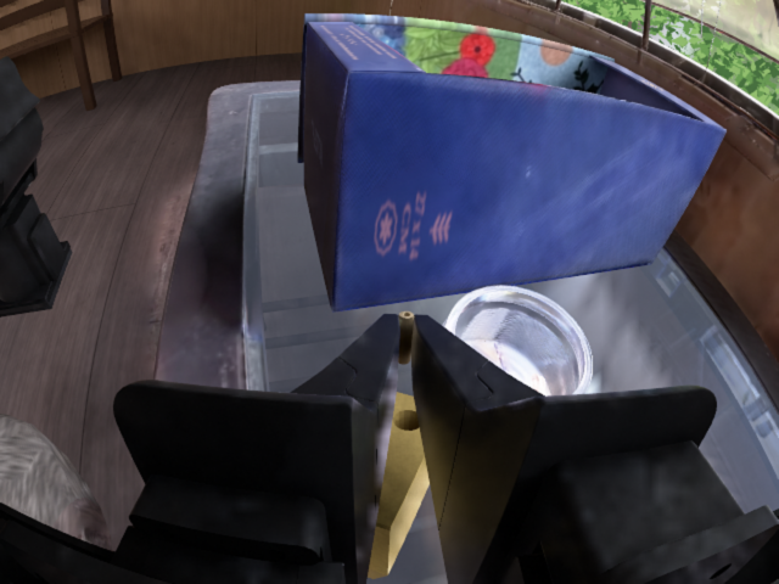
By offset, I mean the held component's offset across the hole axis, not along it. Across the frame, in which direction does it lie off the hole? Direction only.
left
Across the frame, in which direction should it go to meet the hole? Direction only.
right
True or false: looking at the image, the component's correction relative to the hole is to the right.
True
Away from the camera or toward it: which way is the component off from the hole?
away
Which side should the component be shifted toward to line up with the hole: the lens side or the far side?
the lens side
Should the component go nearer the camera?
Yes
